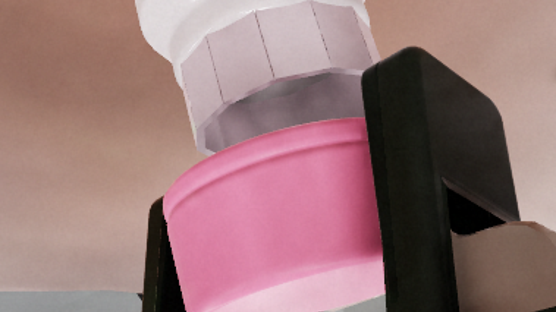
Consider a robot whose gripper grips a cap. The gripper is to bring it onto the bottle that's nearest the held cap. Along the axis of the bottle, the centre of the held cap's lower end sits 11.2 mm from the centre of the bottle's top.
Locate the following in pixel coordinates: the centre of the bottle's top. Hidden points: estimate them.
(292, 120)

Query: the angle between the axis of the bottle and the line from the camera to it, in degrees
67°

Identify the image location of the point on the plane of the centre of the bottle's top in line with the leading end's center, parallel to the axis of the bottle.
(269, 108)

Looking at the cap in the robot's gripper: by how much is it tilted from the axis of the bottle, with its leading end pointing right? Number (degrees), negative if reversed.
1

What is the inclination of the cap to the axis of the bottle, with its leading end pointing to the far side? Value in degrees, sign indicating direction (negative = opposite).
-1

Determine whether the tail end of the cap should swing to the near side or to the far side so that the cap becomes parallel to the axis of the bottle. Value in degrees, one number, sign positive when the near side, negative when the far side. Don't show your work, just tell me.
1

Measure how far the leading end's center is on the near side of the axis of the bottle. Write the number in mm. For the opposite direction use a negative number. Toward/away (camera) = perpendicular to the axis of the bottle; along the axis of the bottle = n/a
7.2

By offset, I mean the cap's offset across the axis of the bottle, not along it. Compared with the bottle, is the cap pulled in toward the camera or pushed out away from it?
Pulled in

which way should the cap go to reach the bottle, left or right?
right
